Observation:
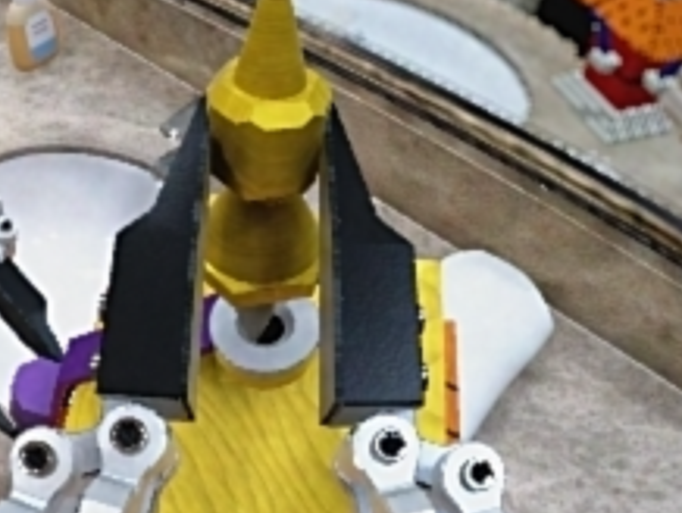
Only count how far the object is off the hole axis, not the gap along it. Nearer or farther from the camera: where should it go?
farther
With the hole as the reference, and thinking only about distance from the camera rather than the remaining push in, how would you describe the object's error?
Closer to the camera than the target
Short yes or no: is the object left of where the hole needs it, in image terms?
Yes
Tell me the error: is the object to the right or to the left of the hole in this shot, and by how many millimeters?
To the left, 3.1 millimeters
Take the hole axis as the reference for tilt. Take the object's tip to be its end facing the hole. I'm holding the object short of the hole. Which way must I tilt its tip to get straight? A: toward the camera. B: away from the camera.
B
